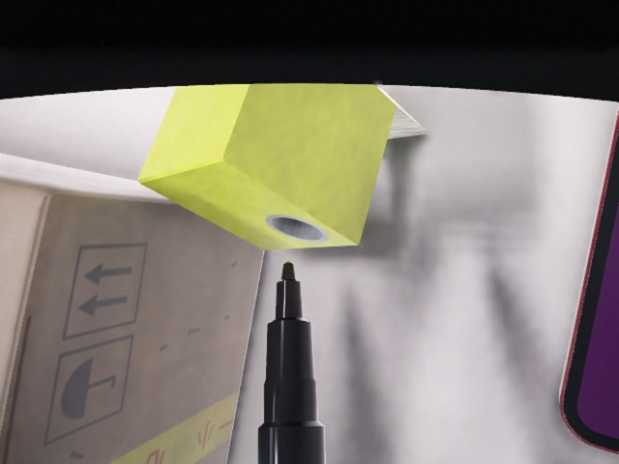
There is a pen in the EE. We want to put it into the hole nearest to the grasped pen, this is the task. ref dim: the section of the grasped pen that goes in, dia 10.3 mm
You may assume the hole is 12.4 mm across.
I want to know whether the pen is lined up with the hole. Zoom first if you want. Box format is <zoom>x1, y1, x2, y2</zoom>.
<zoom>150, 140, 410, 400</zoom>
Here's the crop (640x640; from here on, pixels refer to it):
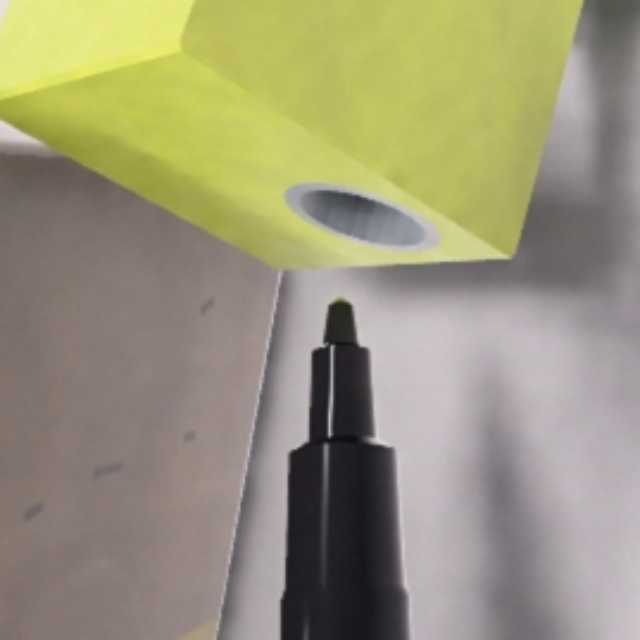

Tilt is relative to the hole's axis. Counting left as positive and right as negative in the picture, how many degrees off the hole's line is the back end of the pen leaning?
-17°

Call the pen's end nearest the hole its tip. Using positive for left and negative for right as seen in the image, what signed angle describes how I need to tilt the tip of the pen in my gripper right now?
-17°

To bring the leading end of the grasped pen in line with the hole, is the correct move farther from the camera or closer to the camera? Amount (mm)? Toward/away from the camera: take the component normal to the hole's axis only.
closer, 4.0 mm

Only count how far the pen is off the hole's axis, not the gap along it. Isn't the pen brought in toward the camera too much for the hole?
No

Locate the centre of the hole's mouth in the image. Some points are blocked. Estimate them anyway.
[362, 219]

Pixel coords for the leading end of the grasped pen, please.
[340, 296]

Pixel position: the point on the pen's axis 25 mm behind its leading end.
[345, 564]

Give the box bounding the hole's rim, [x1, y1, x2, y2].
[299, 190, 425, 246]

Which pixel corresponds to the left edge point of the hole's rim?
[298, 199]

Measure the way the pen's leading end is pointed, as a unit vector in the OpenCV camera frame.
[-0.03, -0.94, 0.33]

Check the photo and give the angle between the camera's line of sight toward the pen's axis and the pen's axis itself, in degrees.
74°

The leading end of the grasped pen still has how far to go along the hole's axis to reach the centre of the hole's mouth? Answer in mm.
6.7 mm

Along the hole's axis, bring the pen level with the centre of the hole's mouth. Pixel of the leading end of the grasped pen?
[360, 232]
